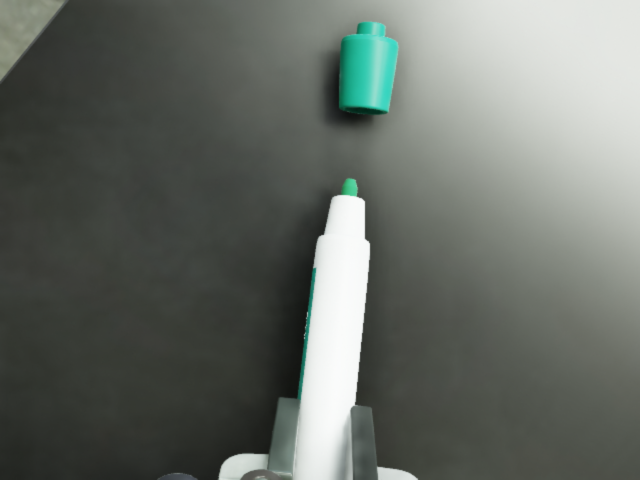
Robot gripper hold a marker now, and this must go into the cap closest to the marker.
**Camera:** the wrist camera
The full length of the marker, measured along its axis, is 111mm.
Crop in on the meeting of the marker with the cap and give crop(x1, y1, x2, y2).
crop(180, 40, 450, 310)
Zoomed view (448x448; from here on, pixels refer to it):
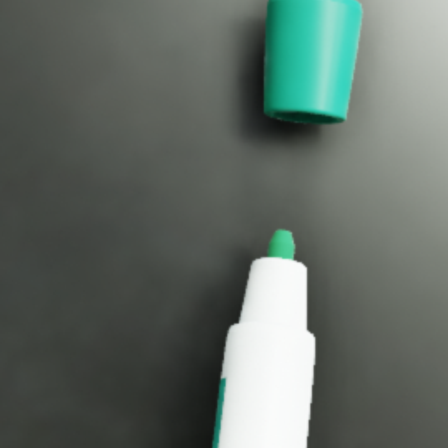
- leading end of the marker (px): (283, 231)
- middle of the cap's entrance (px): (304, 117)
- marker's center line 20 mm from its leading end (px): (272, 328)
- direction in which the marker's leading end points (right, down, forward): [0.12, -0.97, 0.21]
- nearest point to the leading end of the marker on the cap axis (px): (291, 233)
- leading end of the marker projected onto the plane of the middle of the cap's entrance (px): (296, 114)
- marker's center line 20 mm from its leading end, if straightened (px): (271, 330)
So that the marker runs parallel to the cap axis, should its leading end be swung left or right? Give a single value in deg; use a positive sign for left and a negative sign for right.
0
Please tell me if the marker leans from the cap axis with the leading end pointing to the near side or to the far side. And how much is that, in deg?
15° to the far side
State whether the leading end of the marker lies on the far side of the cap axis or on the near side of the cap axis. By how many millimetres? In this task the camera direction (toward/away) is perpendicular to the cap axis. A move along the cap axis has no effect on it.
Can't tell exactly from this view: somewhere between 12.0 mm to the near side and 2.0 mm to the near side. I'd look again from closer, or from another side.
